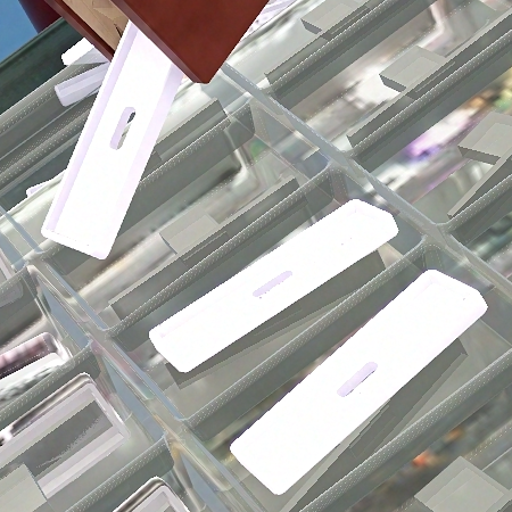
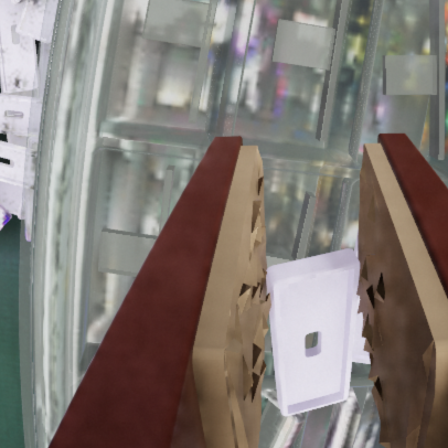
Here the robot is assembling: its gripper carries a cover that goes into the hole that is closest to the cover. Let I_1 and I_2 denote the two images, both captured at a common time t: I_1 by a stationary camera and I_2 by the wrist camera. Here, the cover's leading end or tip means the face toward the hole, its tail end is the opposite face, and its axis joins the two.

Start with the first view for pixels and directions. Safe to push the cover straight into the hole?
No. Tilt the cover's tail end 23 degrees right and 11 degrees away from the camera, pivoting on its leading end. Twist it 18 degrees clockwise, as seen from its tail end. Shift the cover 1.8 mm away from the camera. Then slide it straight in.
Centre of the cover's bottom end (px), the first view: x=130, y=132
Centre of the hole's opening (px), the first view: x=182, y=212
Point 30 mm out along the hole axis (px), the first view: x=100, y=63
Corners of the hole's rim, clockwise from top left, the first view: x=43, y=259, x=255, y=102, x=330, y=161, x=103, y=331
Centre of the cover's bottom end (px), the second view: x=310, y=336
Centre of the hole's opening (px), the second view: x=270, y=282
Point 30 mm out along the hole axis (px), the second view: x=326, y=364
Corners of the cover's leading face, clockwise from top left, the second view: x=264, y=264, x=353, y=244, x=342, y=385, x=277, y=403
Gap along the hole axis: 18.9 mm
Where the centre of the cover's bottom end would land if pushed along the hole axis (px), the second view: x=277, y=289
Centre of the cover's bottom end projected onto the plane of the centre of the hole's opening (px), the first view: x=180, y=222
